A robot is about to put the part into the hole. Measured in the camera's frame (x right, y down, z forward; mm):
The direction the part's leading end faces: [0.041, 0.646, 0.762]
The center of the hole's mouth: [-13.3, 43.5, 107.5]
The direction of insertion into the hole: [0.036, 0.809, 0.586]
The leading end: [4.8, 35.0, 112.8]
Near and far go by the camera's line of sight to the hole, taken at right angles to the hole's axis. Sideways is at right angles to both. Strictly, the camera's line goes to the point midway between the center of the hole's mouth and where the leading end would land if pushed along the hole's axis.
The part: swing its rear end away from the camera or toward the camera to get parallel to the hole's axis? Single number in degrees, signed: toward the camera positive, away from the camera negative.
-14
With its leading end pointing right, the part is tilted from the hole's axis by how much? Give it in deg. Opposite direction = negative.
+2
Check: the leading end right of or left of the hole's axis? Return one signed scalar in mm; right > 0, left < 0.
+19.2
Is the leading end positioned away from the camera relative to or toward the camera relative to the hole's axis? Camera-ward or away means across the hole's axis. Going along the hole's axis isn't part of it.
Away
